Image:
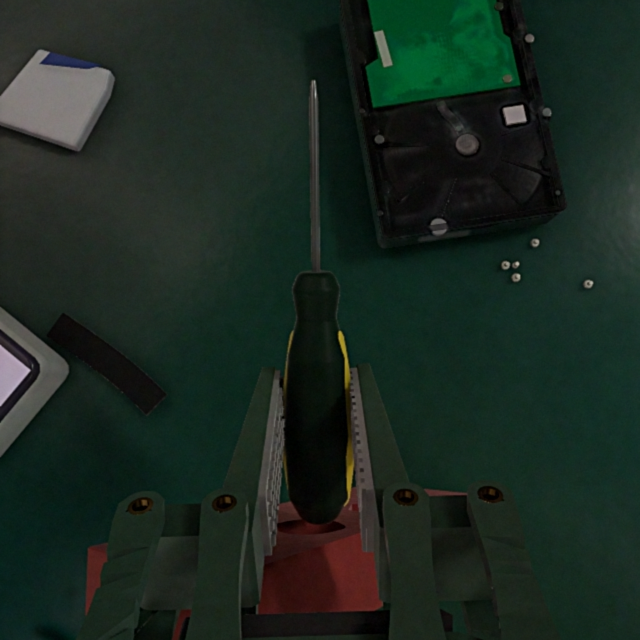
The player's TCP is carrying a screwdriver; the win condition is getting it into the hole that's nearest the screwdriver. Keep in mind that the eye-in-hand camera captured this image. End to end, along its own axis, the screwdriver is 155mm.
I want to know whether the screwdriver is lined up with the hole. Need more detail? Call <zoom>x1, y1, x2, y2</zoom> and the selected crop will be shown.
<zoom>170, 310, 470, 610</zoom>
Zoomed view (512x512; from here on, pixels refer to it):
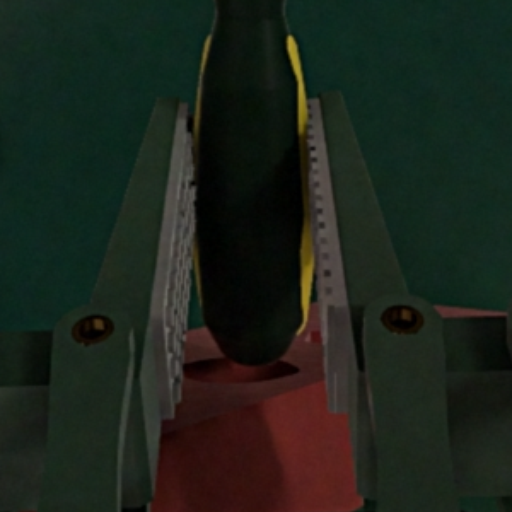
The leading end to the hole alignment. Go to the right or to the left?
Left
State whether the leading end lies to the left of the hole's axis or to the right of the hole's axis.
Right
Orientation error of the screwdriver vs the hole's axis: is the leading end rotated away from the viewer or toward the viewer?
Away
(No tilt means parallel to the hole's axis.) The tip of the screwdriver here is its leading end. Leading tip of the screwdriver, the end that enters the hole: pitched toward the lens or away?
Away
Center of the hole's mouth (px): (236, 369)
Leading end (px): (254, 355)
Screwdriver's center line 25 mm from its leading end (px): (253, 249)
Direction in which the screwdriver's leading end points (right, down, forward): [0.01, 0.98, 0.19]
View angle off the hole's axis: 78°
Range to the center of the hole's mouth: 22.3 cm
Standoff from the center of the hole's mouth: 2 mm
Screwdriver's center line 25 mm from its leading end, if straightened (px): (252, 239)
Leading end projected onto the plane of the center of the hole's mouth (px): (254, 367)
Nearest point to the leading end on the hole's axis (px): (236, 357)
